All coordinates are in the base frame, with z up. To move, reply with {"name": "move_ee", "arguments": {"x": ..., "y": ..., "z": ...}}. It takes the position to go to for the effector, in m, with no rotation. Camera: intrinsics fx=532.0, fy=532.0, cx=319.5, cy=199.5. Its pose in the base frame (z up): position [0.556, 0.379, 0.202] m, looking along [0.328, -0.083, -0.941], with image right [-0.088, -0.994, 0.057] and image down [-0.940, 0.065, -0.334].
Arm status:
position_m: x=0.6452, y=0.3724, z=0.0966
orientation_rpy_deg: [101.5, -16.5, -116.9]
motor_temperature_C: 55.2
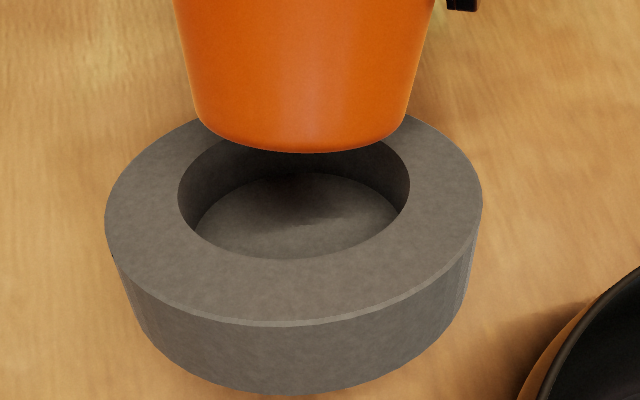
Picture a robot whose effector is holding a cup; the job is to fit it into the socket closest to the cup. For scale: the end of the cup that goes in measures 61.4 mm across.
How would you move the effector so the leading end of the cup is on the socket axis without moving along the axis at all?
{"name": "move_ee", "arguments": {"x": 0.6393, "y": 0.3757, "z": 0.1003}}

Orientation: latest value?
[101.5, -16.5, -116.9]
